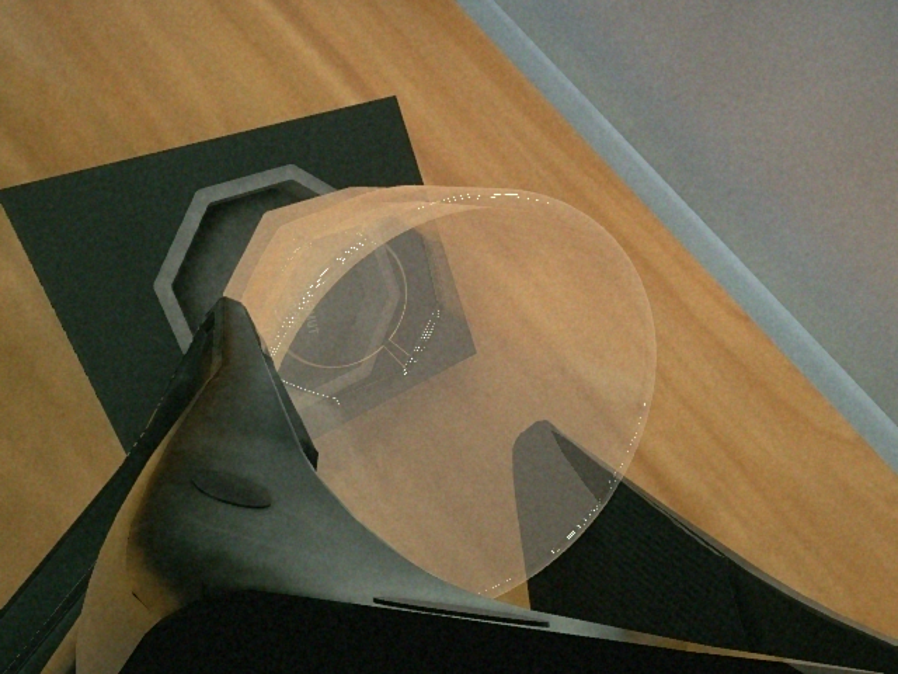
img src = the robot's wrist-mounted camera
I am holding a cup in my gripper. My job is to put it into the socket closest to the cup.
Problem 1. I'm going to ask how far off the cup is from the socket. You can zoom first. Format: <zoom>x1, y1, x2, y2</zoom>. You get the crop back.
<zoom>0, 80, 560, 640</zoom>
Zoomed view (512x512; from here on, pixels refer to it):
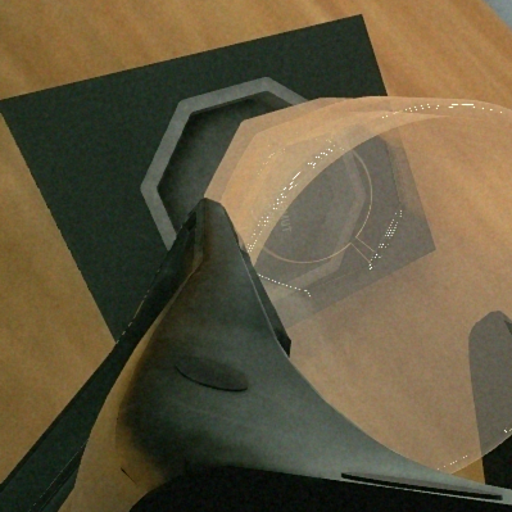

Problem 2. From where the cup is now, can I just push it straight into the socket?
No. Swing the cup's rear end 15 deg toward the top of the picture and 6 deg to the far side, pivoting on its leading end. Move the cup 2.7 mm toward the top of the picture and 7.3 mm to the near side. Then guide it straight in.
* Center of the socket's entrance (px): [266, 192]
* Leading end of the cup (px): [309, 199]
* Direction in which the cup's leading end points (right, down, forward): [-0.44, -0.31, 0.84]
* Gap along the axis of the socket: 22.0 mm
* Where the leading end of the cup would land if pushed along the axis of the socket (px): [285, 199]
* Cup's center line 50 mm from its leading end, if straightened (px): [386, 199]
